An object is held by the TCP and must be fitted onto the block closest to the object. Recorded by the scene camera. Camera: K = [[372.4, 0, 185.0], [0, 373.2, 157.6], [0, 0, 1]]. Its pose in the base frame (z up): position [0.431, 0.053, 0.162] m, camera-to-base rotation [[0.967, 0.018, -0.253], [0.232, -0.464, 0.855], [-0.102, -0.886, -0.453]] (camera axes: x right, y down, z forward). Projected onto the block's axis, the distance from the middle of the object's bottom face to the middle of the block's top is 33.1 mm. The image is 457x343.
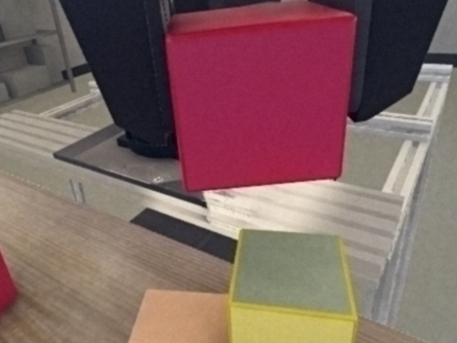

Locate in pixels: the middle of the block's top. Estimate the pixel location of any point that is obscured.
(289, 265)
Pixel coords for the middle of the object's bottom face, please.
(251, 154)
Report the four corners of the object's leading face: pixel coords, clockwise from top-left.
(184, 135), (301, 123), (343, 180), (184, 194)
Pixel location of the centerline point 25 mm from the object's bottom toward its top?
(247, 41)
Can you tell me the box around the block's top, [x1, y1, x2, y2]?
[225, 226, 359, 320]
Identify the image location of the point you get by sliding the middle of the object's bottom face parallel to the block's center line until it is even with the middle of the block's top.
(253, 264)
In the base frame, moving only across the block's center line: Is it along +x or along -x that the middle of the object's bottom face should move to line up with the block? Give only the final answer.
+x
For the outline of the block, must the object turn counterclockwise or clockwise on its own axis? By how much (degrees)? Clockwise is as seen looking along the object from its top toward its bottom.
clockwise, 14°
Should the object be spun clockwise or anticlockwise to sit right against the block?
clockwise
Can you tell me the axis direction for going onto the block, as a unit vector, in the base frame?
[0.00, 0.00, -1.00]
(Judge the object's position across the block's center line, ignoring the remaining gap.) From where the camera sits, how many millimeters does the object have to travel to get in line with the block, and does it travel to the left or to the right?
9 mm, to the right
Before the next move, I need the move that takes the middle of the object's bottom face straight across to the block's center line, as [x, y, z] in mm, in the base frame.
[9.2, 0.9, 0.0]
